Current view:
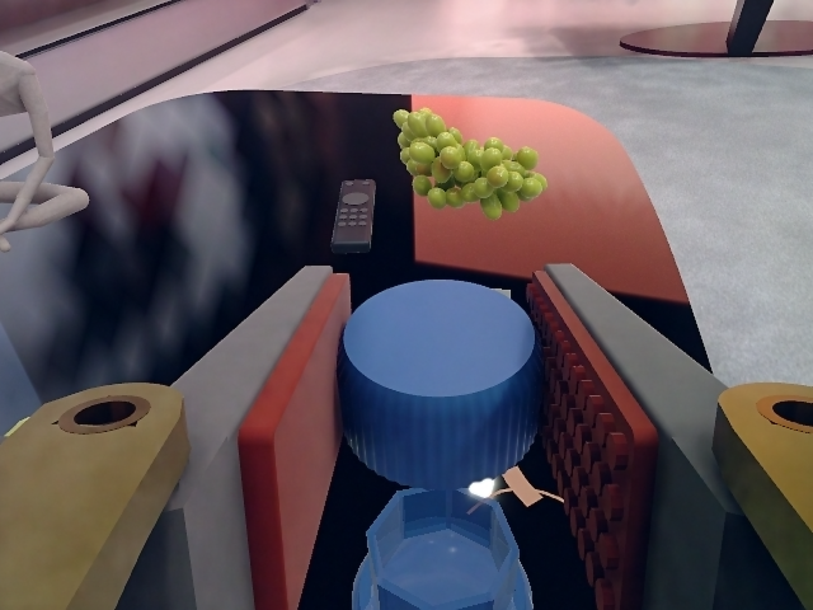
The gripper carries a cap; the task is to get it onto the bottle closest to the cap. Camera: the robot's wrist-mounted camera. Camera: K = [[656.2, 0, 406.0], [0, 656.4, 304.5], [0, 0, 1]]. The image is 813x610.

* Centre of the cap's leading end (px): (439, 412)
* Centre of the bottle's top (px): (441, 541)
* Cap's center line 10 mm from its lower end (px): (438, 363)
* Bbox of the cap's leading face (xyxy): [342, 351, 538, 490]
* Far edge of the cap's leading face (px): (439, 350)
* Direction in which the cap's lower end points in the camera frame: [0.04, 0.82, 0.58]
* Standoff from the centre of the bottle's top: 20 mm
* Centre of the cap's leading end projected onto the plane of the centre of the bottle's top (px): (439, 495)
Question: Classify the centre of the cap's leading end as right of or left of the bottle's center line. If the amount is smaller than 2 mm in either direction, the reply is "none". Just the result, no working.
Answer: none
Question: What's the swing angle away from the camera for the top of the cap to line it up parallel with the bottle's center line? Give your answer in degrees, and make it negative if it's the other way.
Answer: -1
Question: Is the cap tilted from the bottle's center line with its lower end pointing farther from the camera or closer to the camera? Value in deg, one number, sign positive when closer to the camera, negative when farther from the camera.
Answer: +1
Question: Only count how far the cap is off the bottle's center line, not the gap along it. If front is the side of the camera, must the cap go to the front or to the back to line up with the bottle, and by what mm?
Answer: To the front, 9 mm.
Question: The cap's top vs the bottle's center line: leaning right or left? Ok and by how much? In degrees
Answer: 0°
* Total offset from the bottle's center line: 9 mm
